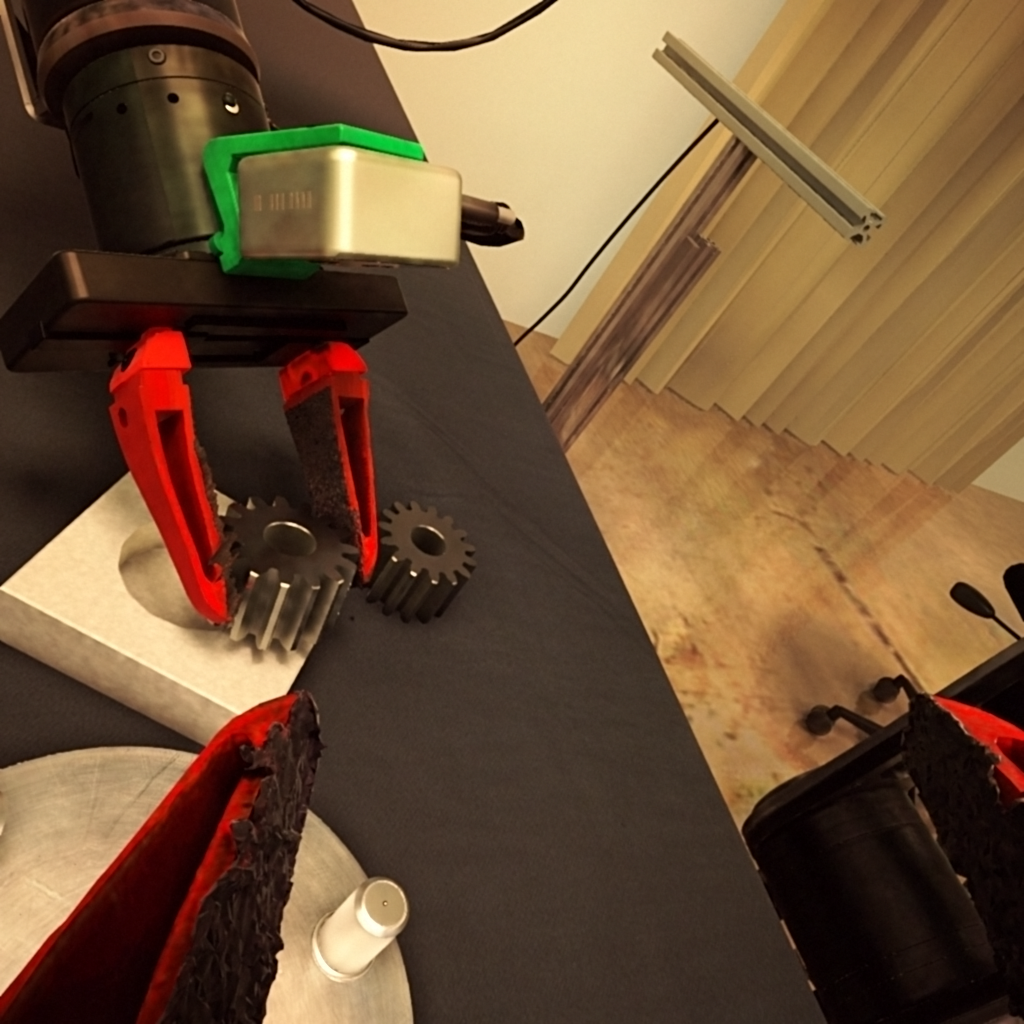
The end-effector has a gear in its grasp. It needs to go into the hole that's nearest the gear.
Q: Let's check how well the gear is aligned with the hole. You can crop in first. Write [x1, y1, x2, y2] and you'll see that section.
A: [0, 310, 510, 820]
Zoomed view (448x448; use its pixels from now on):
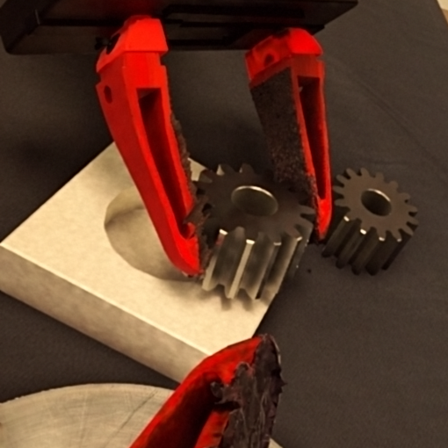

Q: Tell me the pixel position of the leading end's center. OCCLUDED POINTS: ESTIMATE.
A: (235, 256)

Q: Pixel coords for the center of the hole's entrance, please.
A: (172, 229)

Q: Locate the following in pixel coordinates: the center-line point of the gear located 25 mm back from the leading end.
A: (254, 201)

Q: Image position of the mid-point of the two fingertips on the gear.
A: (250, 244)

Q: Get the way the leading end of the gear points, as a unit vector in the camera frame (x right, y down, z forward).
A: [-0.40, 0.78, 0.48]

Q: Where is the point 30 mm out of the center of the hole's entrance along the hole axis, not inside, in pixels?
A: (199, 172)

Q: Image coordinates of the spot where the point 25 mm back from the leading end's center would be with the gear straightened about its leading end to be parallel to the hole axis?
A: (260, 210)

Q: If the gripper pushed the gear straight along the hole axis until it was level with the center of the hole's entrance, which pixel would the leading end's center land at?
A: (229, 266)

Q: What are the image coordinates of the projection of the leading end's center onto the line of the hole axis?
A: (177, 219)

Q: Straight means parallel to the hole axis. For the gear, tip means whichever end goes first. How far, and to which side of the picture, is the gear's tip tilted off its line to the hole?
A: 7° to the right

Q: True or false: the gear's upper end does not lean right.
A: true

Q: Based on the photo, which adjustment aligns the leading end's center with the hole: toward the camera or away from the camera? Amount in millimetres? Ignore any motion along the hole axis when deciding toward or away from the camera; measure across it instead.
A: Away, 5.2 mm

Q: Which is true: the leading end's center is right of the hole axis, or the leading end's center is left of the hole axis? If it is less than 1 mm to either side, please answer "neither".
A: Right

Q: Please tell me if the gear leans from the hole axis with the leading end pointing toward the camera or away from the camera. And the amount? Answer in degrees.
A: Toward, 7°

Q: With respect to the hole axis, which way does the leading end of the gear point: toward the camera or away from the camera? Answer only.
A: Toward
